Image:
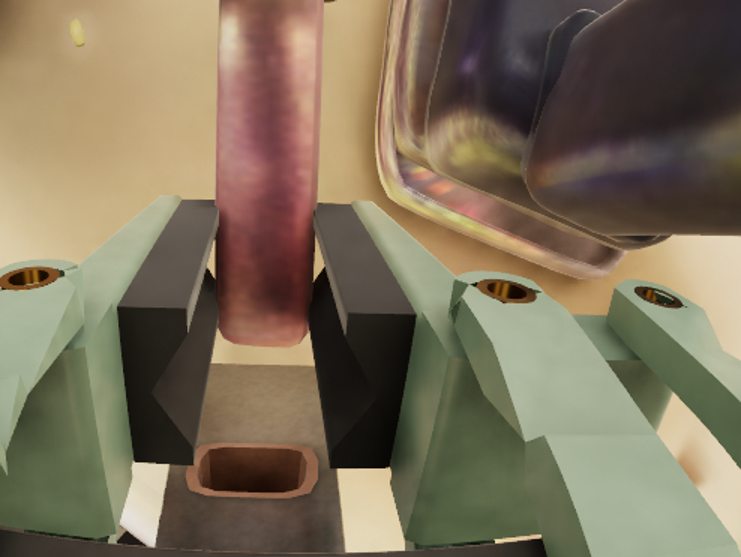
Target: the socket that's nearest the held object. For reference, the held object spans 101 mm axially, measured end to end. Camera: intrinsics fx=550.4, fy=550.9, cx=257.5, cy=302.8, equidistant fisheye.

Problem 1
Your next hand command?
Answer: Tilt the held object's back end 14 deg nearer to the camera, pivoting on its leading end. Move the held object 1.8 mm to the left and 15.7 mm nearer to the camera. Then push it straight in.
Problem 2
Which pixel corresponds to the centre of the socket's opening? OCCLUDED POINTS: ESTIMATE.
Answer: [252, 469]
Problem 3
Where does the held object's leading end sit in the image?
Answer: [265, 344]
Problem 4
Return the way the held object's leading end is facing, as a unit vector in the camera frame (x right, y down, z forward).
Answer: [-0.01, 0.95, 0.32]
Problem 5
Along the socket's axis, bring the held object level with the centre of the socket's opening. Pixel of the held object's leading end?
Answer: [263, 414]
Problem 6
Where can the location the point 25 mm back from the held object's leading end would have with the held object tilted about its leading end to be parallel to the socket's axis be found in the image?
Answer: [268, 227]
